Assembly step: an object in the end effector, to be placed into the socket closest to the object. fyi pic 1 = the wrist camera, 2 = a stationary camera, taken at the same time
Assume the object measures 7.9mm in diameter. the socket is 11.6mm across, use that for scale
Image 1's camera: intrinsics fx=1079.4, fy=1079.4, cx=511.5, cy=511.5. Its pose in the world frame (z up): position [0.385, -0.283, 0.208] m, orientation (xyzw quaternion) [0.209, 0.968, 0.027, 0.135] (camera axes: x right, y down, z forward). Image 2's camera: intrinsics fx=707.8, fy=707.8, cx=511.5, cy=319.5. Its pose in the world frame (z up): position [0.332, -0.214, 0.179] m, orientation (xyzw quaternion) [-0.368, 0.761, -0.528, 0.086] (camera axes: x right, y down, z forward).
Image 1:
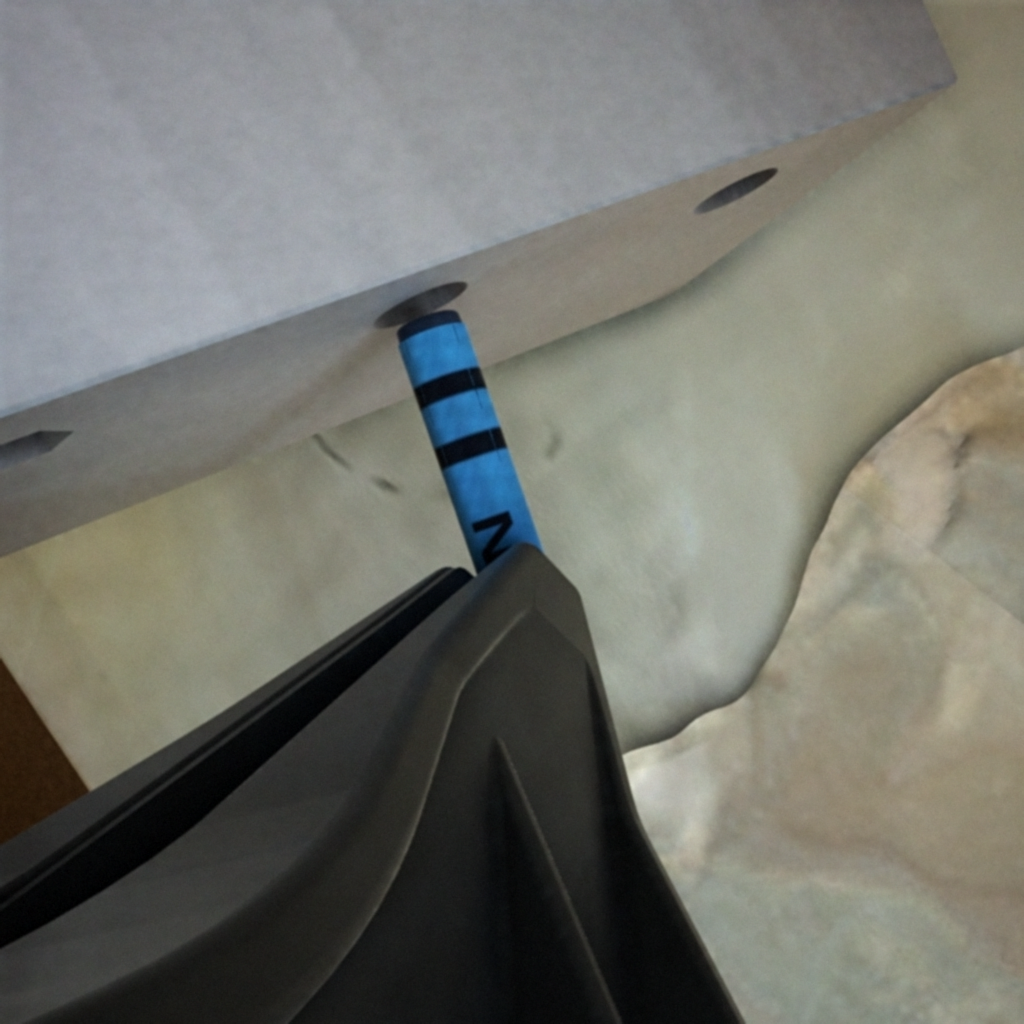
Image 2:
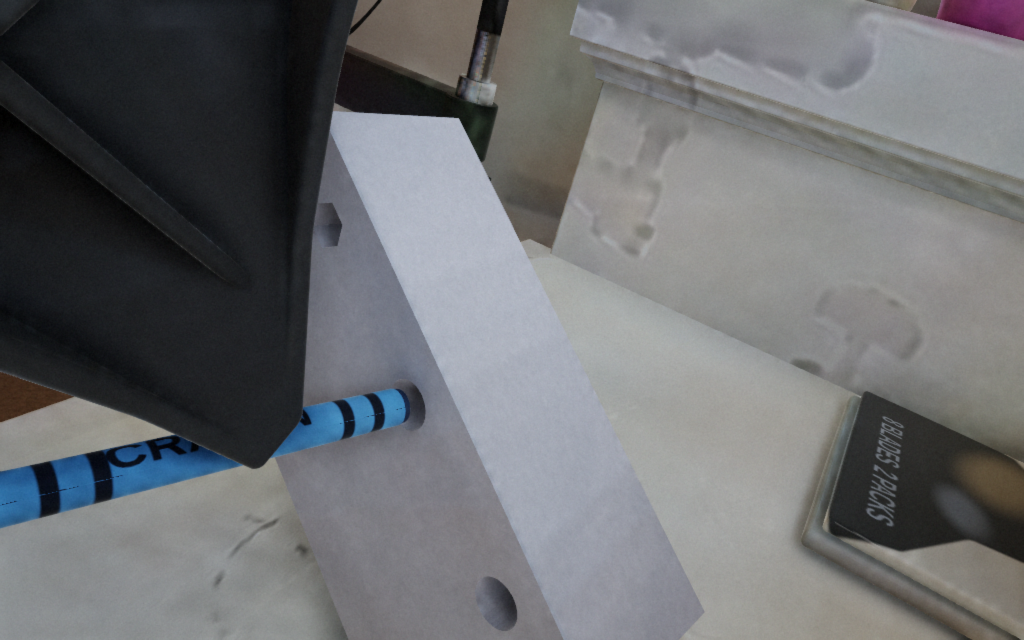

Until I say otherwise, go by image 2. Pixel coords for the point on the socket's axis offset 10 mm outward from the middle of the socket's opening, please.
(370, 417)
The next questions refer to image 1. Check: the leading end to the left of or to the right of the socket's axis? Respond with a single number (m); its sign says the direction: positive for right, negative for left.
-0.0001
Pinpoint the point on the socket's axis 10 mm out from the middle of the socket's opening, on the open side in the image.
(457, 387)
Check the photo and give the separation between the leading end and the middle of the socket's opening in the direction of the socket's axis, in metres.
0.0019 m
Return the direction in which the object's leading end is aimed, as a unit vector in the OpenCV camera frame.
[-0.33, -0.94, 0.01]
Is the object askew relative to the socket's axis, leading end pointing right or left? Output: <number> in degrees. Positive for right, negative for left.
5
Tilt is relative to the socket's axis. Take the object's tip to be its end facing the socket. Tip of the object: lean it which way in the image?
Left
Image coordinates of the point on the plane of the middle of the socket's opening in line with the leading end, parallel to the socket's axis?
(419, 305)
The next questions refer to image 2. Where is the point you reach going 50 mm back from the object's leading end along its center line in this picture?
(151, 464)
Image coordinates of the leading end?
(401, 405)
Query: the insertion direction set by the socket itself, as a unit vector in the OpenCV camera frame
[0.65, -0.17, 0.74]
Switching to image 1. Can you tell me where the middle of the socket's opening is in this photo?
(420, 305)
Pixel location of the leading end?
(426, 320)
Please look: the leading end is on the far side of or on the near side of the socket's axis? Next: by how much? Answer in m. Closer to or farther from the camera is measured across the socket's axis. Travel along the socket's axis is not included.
near side, 0.0006 m
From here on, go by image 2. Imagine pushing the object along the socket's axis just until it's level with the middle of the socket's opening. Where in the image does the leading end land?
(407, 403)
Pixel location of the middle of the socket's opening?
(407, 405)
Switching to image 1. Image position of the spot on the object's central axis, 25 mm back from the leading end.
(499, 532)
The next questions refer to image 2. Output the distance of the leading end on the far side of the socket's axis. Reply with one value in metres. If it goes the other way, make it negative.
-0.0004
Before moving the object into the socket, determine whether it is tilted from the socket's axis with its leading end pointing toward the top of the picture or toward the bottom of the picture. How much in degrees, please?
down, 5 degrees
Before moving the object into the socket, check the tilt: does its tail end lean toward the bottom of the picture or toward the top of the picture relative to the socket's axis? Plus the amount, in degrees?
up, 5 degrees
